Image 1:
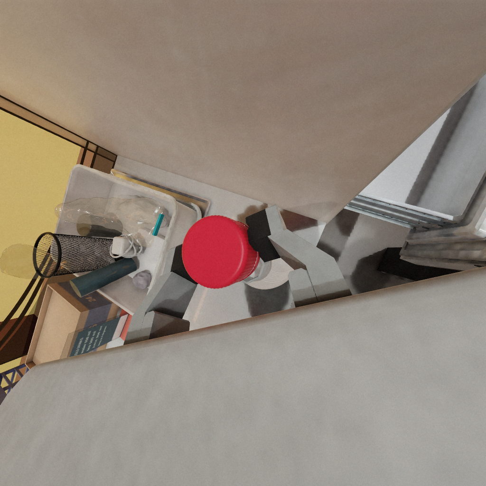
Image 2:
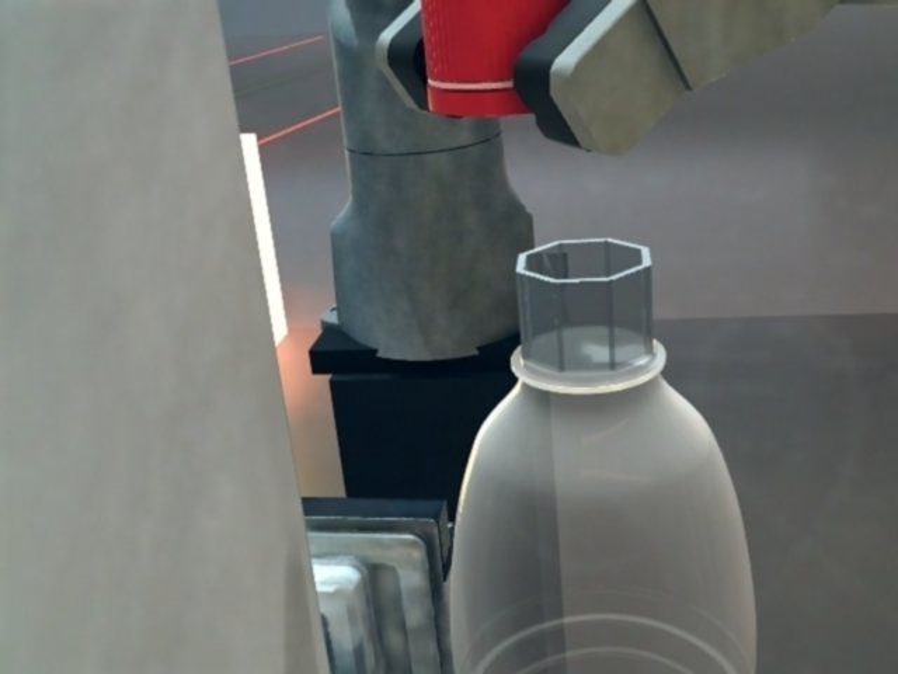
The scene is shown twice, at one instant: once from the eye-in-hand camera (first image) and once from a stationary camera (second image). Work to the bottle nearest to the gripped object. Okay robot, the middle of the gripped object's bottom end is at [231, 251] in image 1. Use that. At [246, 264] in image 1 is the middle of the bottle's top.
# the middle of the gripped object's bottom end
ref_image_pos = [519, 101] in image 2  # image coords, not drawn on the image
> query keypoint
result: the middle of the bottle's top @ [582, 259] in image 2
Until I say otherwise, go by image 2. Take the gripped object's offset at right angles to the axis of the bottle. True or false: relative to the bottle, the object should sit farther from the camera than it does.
True

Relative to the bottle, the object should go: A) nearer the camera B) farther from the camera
B
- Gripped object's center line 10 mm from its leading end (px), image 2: [515, 42]
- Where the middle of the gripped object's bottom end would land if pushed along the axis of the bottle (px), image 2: [530, 265]
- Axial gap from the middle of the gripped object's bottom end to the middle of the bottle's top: 30.1 mm
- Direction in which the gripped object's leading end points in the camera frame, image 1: [0.31, 0.04, 0.95]
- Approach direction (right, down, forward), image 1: [0.32, 0.03, 0.95]
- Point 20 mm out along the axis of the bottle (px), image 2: [577, 152]
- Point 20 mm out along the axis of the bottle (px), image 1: [235, 267]
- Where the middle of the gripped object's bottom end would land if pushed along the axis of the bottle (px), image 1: [247, 250]

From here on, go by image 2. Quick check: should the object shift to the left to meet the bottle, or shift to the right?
It should shift to the right.

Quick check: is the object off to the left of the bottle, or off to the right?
It's off to the left.

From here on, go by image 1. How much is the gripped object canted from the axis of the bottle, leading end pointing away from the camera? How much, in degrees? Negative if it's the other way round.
1
